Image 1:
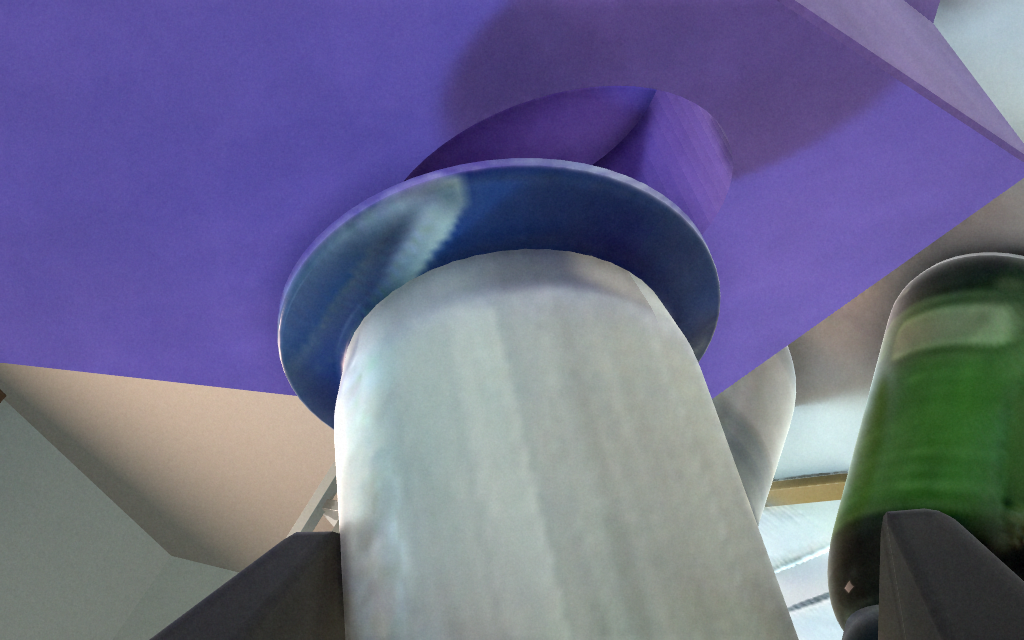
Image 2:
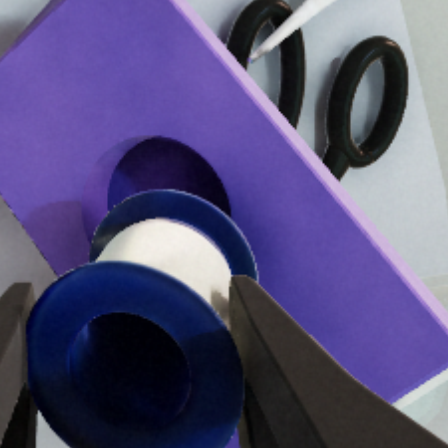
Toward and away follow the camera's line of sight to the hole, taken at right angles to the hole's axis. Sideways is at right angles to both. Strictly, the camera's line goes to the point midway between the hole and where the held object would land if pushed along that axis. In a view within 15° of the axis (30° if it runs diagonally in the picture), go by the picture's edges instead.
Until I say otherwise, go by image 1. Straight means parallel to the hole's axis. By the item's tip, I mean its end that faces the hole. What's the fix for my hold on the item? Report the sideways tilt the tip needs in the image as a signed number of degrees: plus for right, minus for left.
-5°
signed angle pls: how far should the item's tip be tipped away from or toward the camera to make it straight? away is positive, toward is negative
-10°
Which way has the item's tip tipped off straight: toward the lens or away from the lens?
Away from the lens, by 10°.
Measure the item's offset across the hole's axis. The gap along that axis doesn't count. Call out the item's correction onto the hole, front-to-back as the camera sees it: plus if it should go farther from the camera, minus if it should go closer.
+9.2 mm
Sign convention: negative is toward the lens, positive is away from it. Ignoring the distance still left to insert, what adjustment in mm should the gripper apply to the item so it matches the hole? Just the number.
9.2
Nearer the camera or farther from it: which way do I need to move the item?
Farther from it.
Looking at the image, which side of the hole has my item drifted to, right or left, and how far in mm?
Left, 6.8 mm
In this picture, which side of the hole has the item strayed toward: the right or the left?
It has strayed toward the left.
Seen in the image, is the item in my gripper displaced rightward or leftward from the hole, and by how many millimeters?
Leftward, 6.8 mm
